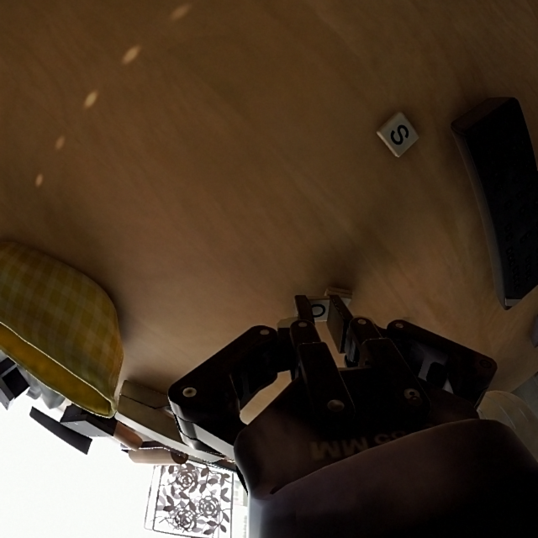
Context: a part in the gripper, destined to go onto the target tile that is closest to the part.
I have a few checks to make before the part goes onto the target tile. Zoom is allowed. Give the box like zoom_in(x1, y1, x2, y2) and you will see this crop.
zoom_in(250, 230, 370, 350)
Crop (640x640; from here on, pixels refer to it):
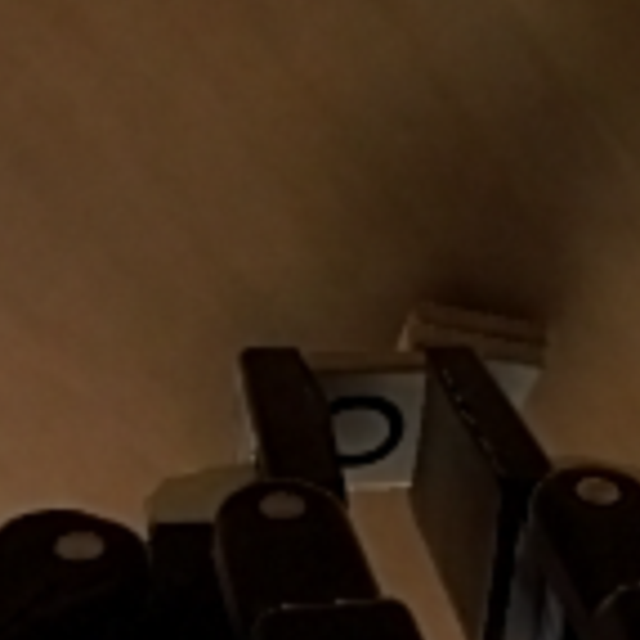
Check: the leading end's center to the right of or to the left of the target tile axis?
Left
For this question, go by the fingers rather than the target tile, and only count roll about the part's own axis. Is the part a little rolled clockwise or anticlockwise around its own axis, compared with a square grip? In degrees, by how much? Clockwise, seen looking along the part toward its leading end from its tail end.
1 deg clockwise
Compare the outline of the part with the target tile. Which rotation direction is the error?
Counterclockwise
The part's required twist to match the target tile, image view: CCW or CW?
CW
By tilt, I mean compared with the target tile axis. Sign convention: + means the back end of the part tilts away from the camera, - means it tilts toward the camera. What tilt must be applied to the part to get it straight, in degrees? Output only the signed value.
+4
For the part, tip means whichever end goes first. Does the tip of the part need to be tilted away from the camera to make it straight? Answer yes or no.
no
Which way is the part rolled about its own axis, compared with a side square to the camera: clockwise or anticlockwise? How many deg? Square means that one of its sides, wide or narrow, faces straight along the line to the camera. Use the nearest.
18 deg clockwise
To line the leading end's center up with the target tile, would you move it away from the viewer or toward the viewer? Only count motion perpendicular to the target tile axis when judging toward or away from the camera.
Away
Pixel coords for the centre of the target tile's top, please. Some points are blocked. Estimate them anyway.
[455, 409]
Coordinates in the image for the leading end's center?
[350, 411]
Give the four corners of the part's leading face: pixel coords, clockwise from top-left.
[280, 348], [436, 345], [415, 469], [268, 472]
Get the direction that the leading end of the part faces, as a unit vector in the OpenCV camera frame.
[-0.02, -0.48, 0.88]
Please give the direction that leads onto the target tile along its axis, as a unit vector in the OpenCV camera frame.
[-0.02, -0.55, 0.84]
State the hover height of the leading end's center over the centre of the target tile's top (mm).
3
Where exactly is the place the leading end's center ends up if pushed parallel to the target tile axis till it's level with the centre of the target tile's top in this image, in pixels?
[347, 396]
